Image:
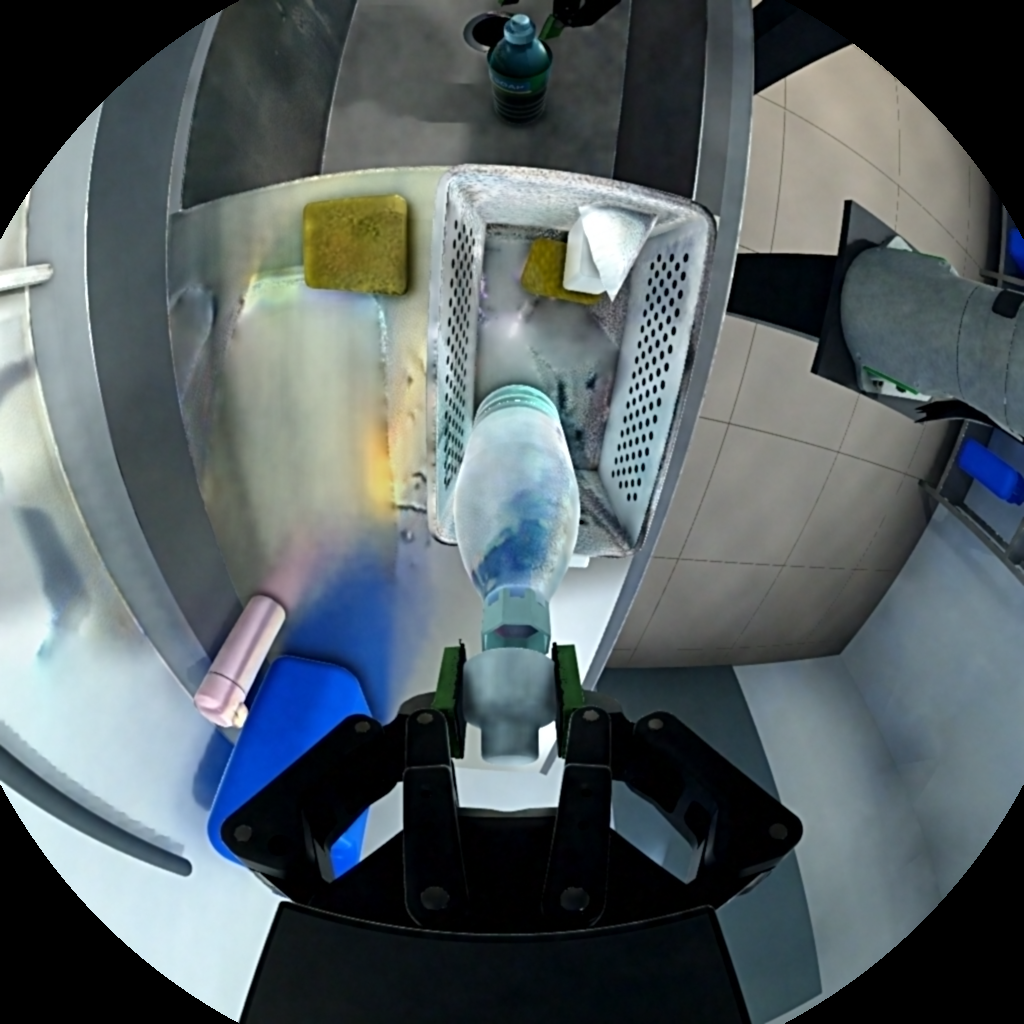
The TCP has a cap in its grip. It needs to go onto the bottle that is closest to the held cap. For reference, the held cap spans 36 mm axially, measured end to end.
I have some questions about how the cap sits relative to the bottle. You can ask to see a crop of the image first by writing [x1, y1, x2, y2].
[400, 610, 630, 840]
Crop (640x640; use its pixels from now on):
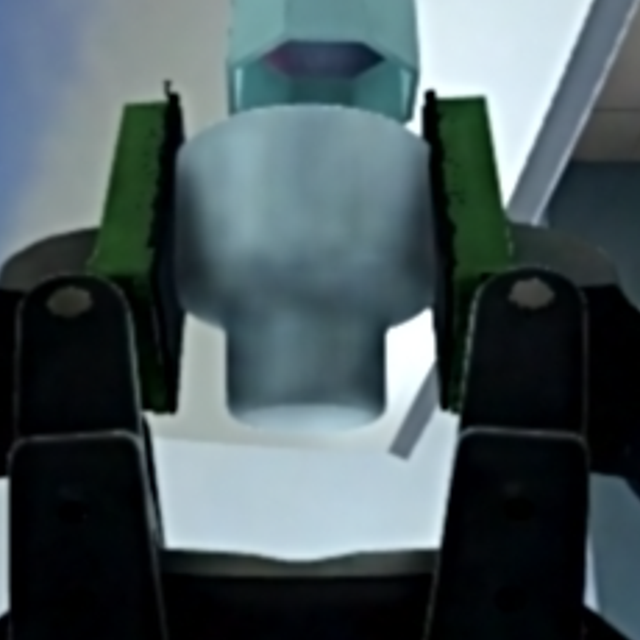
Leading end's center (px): (305, 162)
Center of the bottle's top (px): (322, 95)
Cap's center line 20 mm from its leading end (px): (306, 300)
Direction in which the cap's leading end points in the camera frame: [-0.01, -0.66, 0.75]
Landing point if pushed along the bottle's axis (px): (307, 86)

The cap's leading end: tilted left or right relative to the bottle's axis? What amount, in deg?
1° left

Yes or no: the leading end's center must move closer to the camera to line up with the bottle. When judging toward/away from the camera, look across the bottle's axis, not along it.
No

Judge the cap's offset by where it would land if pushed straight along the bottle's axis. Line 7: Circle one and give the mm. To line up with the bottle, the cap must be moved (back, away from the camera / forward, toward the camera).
Back, away from the camera, 2.0 mm

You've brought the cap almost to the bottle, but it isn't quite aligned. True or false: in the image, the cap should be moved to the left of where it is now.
False

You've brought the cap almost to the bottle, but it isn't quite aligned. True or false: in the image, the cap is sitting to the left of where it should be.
True

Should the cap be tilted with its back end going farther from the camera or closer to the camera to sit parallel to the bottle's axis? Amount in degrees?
8° closer

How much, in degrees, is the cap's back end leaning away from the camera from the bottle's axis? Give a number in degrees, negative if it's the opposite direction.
8

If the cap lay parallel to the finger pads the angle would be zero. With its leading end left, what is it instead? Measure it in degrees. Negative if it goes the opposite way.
0
